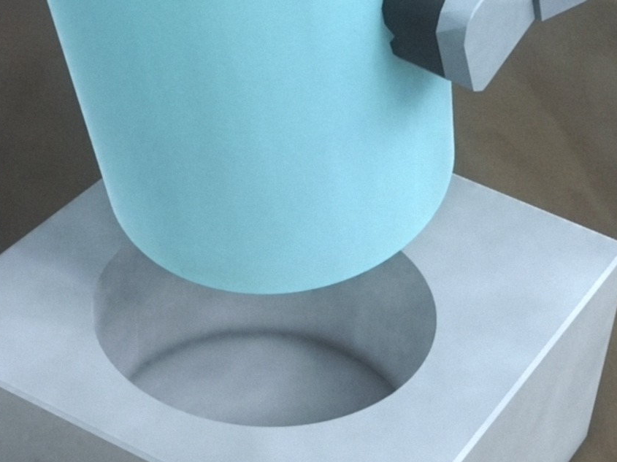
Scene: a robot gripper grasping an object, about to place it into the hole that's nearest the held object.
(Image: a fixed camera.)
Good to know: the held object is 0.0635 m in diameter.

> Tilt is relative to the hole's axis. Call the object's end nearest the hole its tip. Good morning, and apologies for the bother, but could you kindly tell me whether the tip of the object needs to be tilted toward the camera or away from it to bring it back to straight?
Toward

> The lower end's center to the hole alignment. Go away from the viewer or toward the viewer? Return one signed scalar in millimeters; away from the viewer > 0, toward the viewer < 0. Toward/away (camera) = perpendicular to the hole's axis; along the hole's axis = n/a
-13.0

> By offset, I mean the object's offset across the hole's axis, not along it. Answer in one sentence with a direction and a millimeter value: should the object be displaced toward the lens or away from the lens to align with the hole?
It should be displaced 13.0 mm toward the lens.

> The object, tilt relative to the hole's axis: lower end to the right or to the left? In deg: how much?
9° right

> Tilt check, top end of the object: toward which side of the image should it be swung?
Right
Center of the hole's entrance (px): (266, 306)
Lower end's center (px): (281, 158)
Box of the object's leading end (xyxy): [107, 38, 453, 293]
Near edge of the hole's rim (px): (260, 426)
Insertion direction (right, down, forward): [-0.11, 0.74, 0.66]
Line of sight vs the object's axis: 43°
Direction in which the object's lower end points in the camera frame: [0.03, 0.58, 0.81]
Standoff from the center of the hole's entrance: 24.8 mm
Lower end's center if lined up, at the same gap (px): (271, 200)
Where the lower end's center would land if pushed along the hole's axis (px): (276, 263)
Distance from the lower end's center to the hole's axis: 13.0 mm
